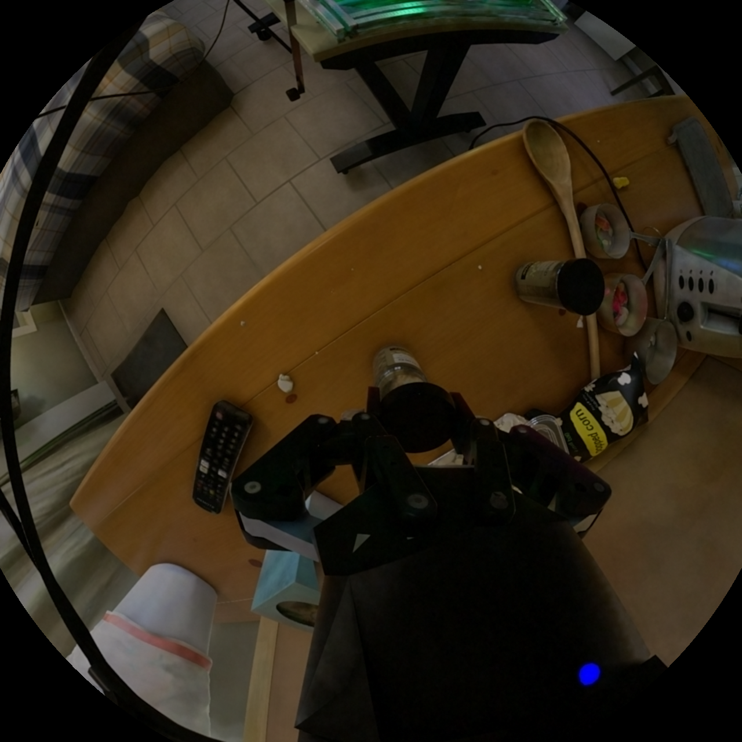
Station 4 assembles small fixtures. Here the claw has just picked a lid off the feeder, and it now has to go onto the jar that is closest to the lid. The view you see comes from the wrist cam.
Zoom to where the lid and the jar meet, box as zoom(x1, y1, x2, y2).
zoom(340, 320, 500, 480)
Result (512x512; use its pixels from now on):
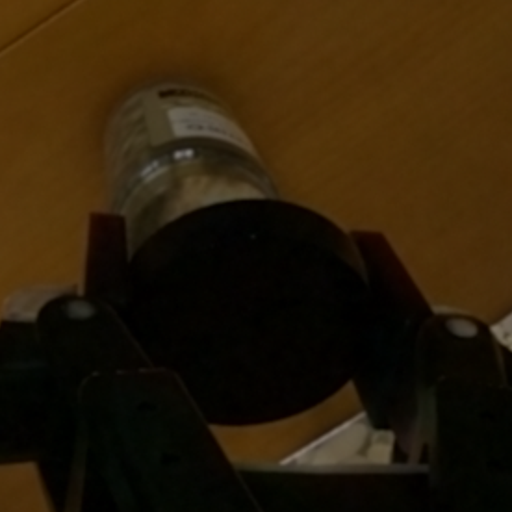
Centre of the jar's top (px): (204, 257)
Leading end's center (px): (243, 299)
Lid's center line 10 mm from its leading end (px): (248, 339)
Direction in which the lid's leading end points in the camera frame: [0.03, -0.54, 0.84]
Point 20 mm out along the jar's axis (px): (217, 301)
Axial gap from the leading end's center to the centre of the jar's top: 30.7 mm
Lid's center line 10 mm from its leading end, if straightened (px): (252, 326)
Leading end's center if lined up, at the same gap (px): (225, 327)
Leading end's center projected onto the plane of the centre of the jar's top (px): (219, 233)
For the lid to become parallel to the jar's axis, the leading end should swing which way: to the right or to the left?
Left
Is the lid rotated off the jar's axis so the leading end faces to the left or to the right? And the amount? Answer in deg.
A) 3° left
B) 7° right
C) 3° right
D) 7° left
B
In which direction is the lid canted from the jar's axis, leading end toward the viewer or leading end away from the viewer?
Toward
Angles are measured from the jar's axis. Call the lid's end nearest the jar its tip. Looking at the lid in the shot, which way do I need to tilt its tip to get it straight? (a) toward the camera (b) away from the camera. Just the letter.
b
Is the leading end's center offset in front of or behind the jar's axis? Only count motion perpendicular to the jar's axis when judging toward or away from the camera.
In front
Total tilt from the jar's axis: 15°
